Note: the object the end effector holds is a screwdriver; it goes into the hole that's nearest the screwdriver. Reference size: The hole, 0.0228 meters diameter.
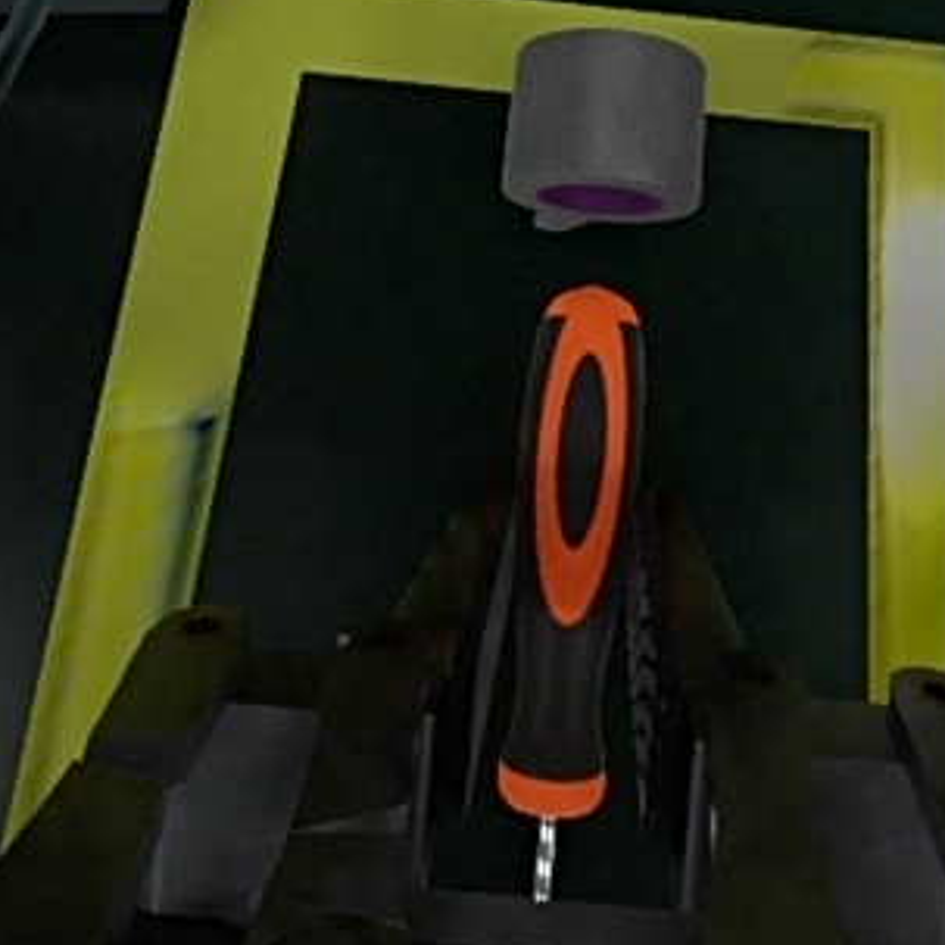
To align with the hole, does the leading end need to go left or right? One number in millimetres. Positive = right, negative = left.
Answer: -0.4
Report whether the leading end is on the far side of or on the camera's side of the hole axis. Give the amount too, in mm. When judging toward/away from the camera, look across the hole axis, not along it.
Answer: Hard to tell from this view: probably between 3.0 mm to the camera's side and 9.0 mm to the far side. A closer look or another angle would help.
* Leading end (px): [594, 286]
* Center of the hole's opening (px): [600, 200]
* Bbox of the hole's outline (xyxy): [542, 185, 658, 214]
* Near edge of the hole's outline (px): [601, 186]
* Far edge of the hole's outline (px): [599, 213]
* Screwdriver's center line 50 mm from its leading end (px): [570, 560]
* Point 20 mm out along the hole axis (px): [591, 302]
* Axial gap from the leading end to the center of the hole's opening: 16.7 mm
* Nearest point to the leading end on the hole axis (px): [593, 284]
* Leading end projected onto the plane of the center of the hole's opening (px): [601, 202]
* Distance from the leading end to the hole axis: 1.7 mm
